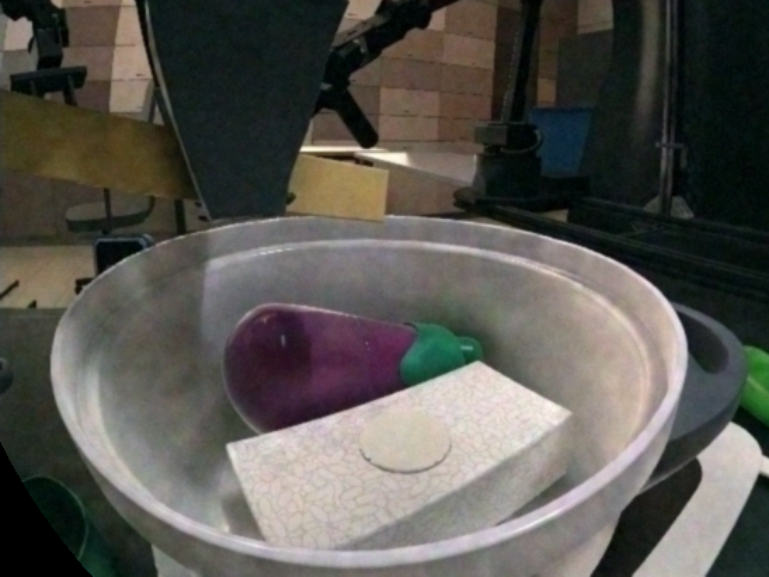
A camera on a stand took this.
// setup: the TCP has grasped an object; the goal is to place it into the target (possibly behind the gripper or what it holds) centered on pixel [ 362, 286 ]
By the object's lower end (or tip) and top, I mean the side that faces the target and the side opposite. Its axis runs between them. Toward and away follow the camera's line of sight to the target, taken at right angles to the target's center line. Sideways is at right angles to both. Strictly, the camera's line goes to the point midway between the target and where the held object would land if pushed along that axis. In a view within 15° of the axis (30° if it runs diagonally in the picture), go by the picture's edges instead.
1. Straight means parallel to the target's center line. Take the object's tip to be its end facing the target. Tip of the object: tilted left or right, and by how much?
Left by 9°
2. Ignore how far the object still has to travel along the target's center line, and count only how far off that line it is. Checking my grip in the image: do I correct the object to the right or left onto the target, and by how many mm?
Right, 34 mm
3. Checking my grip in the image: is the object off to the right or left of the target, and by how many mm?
Left, 34 mm
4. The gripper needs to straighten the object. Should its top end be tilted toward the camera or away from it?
toward
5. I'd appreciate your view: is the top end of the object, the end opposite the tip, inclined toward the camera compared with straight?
No
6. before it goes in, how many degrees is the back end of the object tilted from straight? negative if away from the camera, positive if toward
-10°
